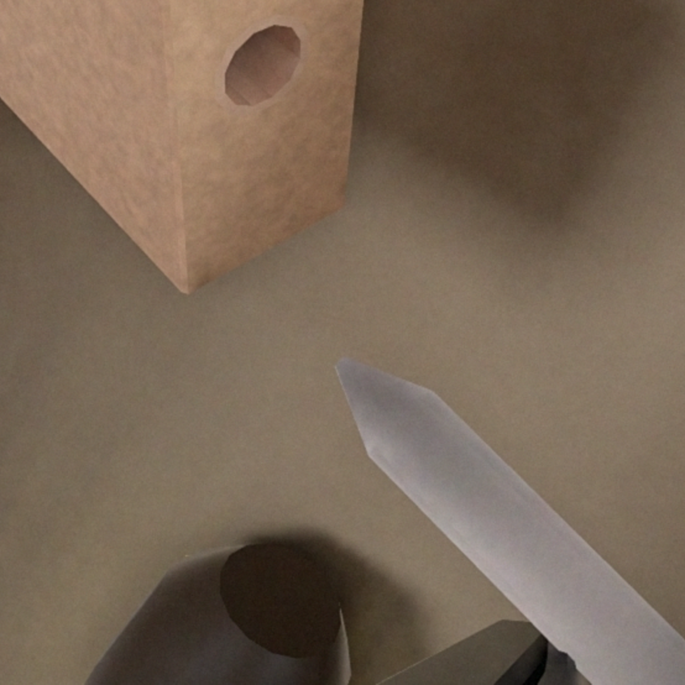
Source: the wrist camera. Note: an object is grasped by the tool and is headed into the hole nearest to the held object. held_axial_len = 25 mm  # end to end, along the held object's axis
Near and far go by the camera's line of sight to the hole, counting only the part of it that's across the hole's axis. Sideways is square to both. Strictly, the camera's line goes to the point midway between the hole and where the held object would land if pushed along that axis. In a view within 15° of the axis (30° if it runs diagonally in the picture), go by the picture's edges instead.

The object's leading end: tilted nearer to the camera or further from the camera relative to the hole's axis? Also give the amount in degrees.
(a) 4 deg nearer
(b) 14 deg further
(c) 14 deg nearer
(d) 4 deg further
c
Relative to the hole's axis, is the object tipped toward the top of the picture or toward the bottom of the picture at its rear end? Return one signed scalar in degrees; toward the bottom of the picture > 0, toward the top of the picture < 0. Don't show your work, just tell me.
1
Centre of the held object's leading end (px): (340,361)
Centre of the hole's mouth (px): (263,66)
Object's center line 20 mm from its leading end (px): (650,673)
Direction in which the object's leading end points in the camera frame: [-0.72, -0.67, 0.21]
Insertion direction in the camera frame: [-0.69, -0.59, 0.43]
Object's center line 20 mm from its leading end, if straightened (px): (655,681)
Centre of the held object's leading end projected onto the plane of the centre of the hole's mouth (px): (172,191)
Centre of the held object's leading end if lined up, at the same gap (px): (445,224)
